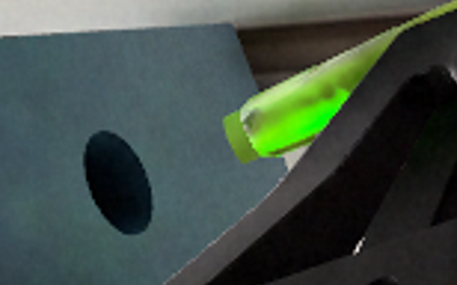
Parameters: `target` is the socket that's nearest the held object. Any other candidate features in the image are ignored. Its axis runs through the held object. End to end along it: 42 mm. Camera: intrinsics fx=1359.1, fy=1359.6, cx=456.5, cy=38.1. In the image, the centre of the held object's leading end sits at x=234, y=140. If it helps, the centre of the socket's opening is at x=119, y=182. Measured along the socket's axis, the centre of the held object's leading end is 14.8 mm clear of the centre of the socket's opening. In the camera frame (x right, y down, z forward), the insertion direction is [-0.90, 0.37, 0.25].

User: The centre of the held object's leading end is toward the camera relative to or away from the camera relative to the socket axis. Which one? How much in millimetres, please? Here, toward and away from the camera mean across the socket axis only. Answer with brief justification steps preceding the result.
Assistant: Leading end at x=234, y=140, socket at x=119, y=182
Gap along the axis ≈ 14.8 mm
Pushed straight in, it lands at x=142, y=178
Its miss has a component of 23.5 px away from the camera
Scale that way ≈ 3.7 px/mm
Offset = 23.5 / 3.7 = 6.4 mm
Answer: 6.4 mm away

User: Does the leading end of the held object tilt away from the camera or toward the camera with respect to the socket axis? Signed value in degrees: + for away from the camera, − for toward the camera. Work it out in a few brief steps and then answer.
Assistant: Leading end at x=234, y=140
10 mm back along its center line: x=301, y=112
If it were straight, that would be at x=298, y=114
The difference has a component of 4.6 px away from the camera
At about 2.79 px/mm, that's 4.6 / 2.79 = 1.6 mm
Its rear end leans asin(1.6 / 10) = 9° that way, so its leading end points toward the camera
Answer: -9
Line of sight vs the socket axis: 60 degrees
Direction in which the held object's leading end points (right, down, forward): [-0.92, 0.39, 0.09]
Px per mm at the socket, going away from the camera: 3.8
